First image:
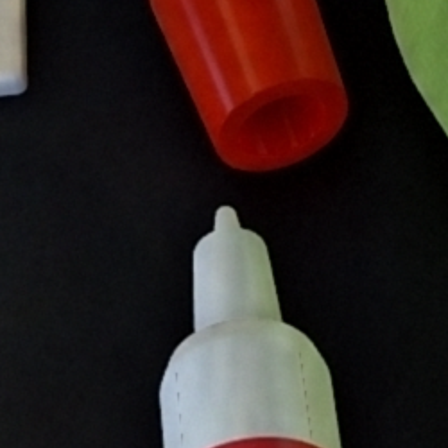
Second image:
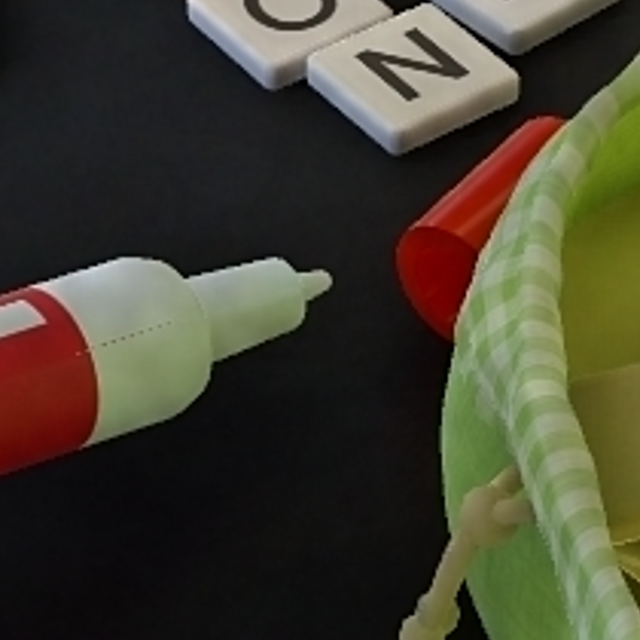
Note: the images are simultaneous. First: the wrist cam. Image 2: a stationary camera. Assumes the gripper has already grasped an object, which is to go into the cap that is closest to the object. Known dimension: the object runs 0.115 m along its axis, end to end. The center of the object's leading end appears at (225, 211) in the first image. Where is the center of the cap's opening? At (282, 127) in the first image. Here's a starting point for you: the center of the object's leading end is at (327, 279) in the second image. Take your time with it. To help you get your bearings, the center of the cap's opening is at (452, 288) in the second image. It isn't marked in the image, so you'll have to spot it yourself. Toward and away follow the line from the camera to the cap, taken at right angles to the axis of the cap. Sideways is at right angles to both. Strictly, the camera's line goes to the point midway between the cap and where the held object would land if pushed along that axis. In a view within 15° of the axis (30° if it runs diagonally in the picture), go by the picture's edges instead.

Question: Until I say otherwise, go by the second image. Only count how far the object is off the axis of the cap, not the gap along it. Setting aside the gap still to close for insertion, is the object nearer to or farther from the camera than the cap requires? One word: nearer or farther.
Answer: farther
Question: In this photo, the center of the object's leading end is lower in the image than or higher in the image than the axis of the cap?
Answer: Higher
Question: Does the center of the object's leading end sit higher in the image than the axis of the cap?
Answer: Yes
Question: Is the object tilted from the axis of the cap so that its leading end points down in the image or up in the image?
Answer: Down
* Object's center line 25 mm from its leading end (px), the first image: (245, 387)
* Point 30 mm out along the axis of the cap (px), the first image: (368, 348)
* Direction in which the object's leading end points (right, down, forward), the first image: [-0.10, -0.87, 0.49]
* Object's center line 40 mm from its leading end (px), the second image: (33, 374)
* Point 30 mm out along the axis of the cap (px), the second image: (274, 431)
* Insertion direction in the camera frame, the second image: [0.69, -0.50, 0.52]
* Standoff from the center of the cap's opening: 10 mm
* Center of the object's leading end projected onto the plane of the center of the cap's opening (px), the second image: (383, 234)
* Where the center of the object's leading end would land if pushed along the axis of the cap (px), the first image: (199, 140)
